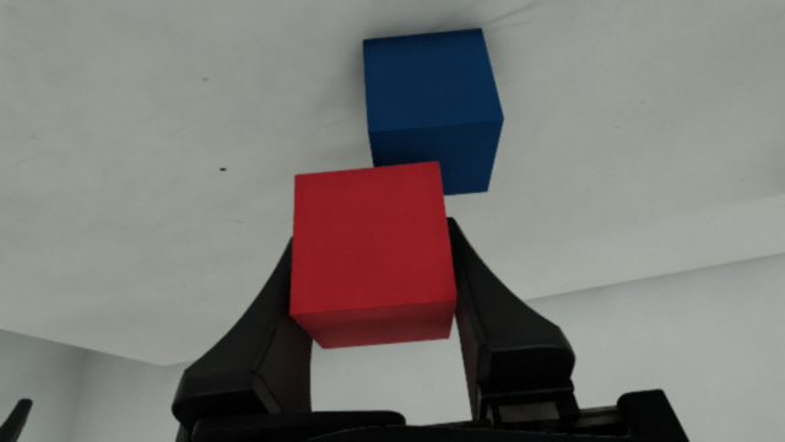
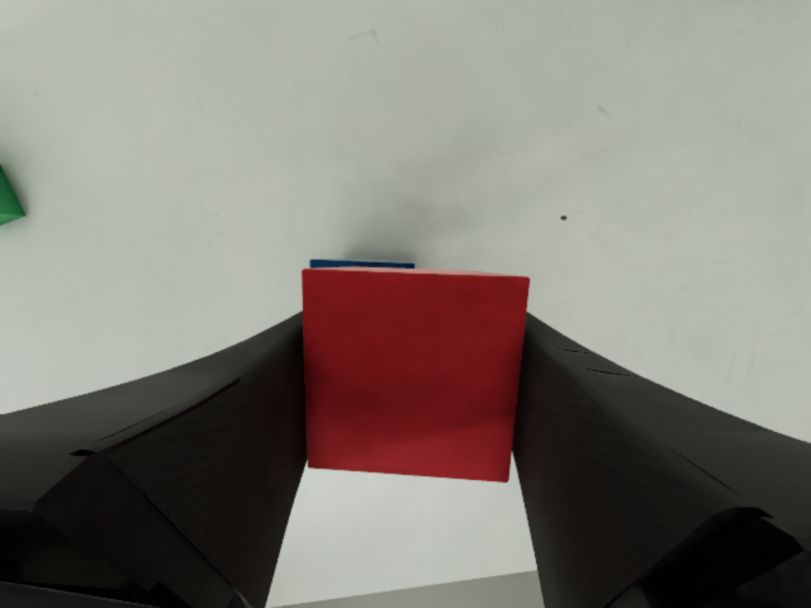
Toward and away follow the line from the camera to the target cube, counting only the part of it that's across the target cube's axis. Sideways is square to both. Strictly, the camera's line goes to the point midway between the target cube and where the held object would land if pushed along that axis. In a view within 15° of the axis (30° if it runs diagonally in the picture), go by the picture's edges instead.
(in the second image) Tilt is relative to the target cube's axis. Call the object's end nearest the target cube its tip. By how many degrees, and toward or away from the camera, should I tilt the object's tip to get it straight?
2 degrees, toward the camera.
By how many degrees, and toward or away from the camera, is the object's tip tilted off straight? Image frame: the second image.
2 degrees, away from the camera.
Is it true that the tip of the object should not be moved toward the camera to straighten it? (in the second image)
No
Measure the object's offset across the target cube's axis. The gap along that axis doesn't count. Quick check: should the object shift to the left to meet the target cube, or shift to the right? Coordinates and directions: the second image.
It should shift to the left.
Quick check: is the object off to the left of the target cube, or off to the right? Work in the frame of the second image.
It's off to the right.
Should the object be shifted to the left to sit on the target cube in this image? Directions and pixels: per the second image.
Yes
